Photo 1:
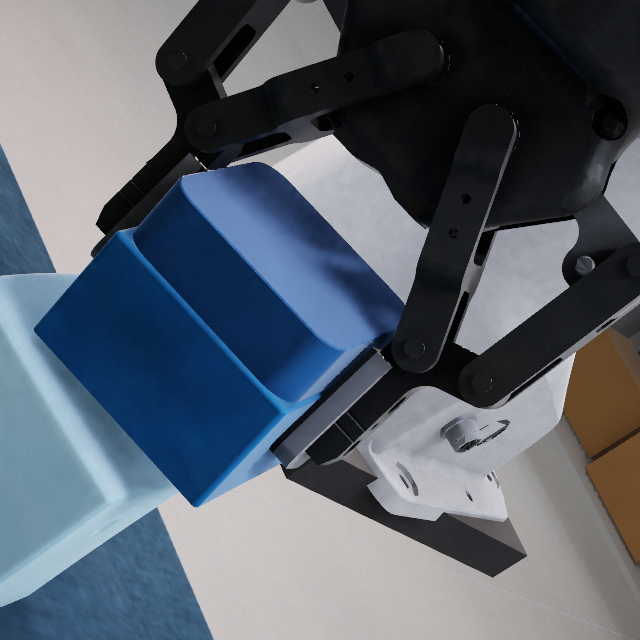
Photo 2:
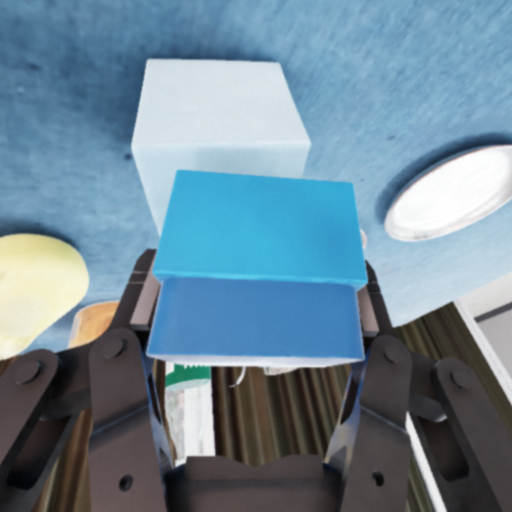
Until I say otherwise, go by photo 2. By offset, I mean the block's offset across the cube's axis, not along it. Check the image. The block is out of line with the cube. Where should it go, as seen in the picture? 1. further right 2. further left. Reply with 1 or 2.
2
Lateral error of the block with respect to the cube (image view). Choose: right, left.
Right
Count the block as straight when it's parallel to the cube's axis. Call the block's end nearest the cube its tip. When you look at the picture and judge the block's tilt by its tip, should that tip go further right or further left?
The tip should go further left.
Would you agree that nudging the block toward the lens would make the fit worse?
Yes
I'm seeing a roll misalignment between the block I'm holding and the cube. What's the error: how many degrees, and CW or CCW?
2° CCW
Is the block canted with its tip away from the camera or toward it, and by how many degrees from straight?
Tip toward the camera, 7°
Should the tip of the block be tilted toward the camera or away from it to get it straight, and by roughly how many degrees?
Away from the camera, 7°
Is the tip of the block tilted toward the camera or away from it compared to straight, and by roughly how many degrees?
Toward the camera, 7°
